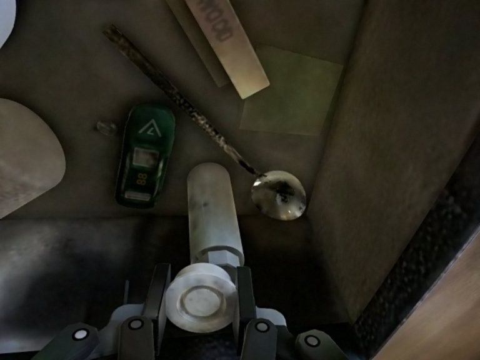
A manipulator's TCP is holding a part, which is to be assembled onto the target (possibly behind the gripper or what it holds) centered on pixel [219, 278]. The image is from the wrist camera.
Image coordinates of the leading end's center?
(202, 286)

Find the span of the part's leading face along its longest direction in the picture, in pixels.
59 px

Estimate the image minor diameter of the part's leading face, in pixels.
46 px

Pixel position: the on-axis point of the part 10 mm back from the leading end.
(202, 301)

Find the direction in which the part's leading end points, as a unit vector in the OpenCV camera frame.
[-0.04, -0.43, 0.90]

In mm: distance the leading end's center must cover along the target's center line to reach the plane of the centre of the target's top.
6.0 mm

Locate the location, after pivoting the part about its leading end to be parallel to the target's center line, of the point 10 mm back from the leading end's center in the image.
(204, 304)

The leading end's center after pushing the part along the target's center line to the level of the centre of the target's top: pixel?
(202, 276)

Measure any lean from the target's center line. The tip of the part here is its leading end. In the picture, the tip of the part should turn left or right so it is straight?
left

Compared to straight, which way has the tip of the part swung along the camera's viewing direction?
Away from the camera

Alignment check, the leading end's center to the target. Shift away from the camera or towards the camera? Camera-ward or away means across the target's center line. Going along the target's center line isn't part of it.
Away

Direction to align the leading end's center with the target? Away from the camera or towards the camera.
Away

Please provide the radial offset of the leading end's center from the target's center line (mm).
8.8 mm
